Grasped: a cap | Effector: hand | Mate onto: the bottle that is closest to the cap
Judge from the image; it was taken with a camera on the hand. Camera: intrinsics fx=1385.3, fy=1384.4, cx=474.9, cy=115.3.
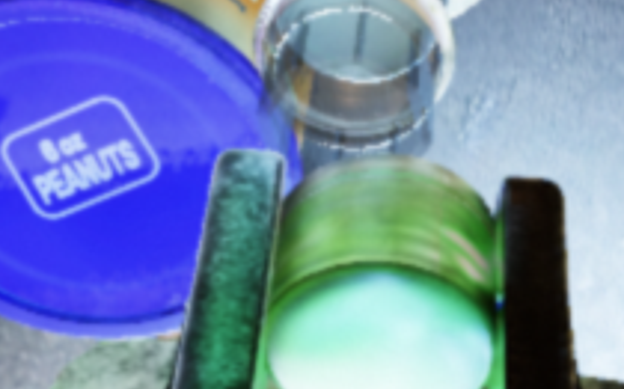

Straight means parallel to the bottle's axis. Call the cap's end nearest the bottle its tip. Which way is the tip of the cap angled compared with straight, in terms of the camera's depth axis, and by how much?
Toward the camera, 4°
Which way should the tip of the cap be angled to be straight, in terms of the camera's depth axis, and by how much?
Away from the camera, 4°
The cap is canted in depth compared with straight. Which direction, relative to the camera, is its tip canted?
Toward the camera
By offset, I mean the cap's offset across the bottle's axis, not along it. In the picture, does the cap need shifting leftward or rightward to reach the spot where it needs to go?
It needs shifting leftward.
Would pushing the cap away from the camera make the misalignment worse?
Yes
